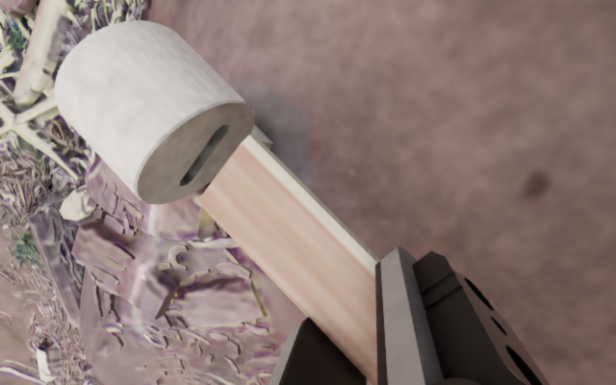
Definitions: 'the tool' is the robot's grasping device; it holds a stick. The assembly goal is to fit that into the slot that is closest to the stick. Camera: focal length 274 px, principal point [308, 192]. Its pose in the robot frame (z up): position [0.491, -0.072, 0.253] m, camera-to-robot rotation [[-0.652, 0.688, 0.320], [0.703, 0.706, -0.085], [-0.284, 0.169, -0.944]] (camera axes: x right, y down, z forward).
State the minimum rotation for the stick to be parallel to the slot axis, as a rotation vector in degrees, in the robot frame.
[1, 0, 0]
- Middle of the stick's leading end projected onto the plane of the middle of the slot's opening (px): [194, 138]
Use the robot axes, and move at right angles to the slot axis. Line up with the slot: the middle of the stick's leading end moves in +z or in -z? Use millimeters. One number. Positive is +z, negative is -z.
-9.8
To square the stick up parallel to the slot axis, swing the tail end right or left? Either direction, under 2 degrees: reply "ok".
ok
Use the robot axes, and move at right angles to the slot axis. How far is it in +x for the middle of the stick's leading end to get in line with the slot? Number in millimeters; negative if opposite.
7.3
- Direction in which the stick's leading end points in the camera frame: [-0.71, -0.71, 0.07]
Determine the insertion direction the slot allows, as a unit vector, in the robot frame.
[0.00, -1.00, 0.00]
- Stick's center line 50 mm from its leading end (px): [360, 309]
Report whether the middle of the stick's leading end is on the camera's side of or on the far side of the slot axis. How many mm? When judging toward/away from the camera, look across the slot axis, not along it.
Camera's side, 12.1 mm
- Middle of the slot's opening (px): [203, 156]
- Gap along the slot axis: 12.1 mm
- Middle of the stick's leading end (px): [225, 170]
